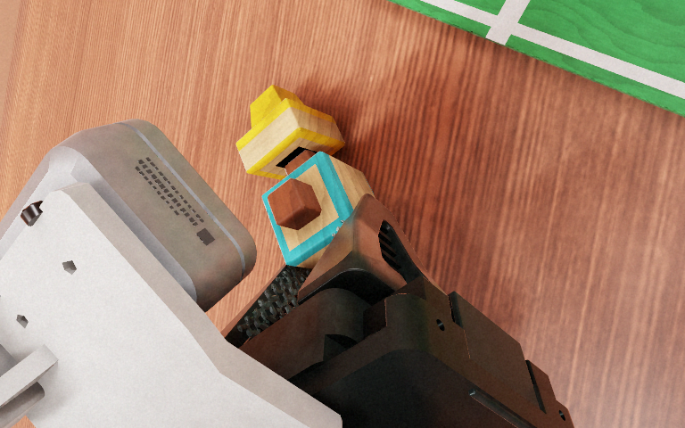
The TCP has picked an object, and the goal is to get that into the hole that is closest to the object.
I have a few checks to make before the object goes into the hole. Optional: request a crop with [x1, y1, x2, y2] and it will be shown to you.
[240, 120, 380, 260]
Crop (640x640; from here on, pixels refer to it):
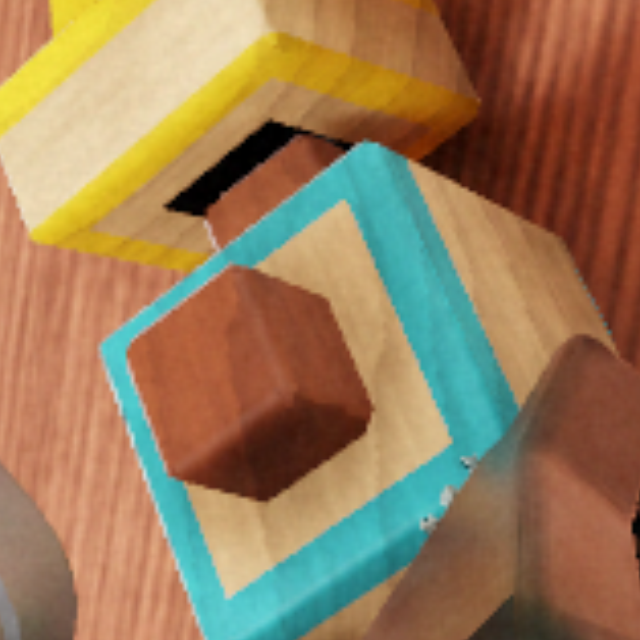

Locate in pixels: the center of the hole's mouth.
(264, 178)

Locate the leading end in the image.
(290, 184)

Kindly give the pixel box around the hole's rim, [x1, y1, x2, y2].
[159, 119, 367, 232]

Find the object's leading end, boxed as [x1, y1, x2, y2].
[189, 119, 389, 245]

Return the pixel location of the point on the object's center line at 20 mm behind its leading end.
(368, 366)

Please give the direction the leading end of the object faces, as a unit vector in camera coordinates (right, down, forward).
[-0.37, -0.83, 0.42]

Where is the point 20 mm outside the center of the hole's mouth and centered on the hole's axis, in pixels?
(345, 366)

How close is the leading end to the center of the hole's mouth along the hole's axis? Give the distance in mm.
1.8 mm

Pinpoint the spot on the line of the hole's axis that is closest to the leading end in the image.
(271, 194)

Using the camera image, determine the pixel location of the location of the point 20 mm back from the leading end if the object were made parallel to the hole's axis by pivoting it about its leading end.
(372, 374)

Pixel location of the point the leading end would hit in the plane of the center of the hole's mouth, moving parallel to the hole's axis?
(284, 168)

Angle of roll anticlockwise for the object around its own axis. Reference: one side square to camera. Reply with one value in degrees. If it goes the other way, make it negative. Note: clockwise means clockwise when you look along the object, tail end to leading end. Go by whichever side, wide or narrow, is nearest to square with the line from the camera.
26.1

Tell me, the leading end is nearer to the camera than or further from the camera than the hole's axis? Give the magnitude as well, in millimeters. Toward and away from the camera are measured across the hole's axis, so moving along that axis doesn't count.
nearer, 0.2 mm

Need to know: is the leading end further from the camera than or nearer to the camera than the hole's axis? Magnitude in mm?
nearer, 0.2 mm

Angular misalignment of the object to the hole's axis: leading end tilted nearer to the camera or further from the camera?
further

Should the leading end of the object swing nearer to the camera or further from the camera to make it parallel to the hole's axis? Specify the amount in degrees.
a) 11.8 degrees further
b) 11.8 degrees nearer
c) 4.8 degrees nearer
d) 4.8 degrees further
c

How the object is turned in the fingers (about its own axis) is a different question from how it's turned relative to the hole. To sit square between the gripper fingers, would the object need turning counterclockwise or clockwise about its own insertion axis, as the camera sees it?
Counterclockwise

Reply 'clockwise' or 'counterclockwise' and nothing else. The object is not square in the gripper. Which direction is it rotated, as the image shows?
clockwise

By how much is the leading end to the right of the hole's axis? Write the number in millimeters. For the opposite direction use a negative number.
1.9

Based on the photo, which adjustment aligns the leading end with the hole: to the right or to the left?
left

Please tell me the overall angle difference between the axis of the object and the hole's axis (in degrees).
4.8 degrees
